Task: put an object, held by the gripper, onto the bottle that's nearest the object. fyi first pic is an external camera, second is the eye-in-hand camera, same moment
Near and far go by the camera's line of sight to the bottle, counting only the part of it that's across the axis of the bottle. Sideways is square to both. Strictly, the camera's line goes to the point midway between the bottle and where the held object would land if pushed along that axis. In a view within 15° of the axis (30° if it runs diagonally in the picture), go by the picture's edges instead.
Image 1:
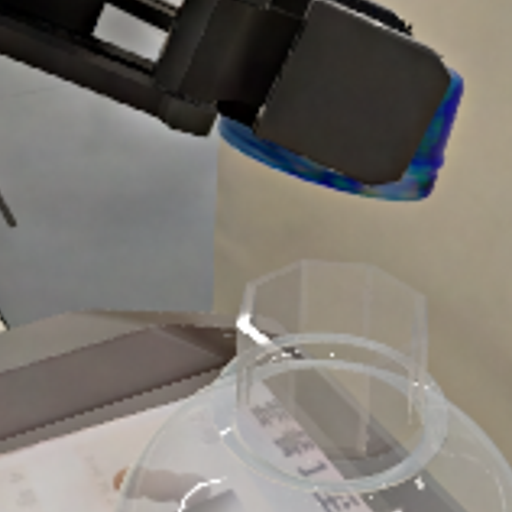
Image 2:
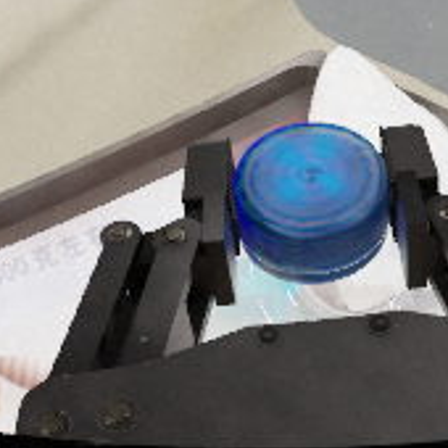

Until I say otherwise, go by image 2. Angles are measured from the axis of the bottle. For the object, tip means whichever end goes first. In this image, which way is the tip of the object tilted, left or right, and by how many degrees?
Right, 19.6 degrees
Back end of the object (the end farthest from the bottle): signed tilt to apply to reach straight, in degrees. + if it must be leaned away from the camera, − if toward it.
-4.9°
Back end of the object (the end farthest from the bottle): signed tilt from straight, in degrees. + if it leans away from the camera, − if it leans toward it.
4.9°
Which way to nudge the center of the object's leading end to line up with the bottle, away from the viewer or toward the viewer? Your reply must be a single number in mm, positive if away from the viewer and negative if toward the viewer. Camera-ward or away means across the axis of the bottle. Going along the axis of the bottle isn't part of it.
11.1
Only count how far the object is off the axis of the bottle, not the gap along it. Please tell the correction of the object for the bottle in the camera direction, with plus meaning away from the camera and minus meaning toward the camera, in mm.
+11.1 mm
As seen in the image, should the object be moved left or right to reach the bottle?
Right
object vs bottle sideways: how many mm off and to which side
12.7 mm, left
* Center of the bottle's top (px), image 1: (333, 311)
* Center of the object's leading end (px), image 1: (323, 160)
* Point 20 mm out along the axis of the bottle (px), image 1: (340, 176)
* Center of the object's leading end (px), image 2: (313, 224)
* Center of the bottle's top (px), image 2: (372, 240)
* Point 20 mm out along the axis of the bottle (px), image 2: (397, 206)
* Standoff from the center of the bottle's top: 13.8 mm
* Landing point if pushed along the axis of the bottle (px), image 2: (300, 246)
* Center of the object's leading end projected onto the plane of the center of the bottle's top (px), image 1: (319, 244)
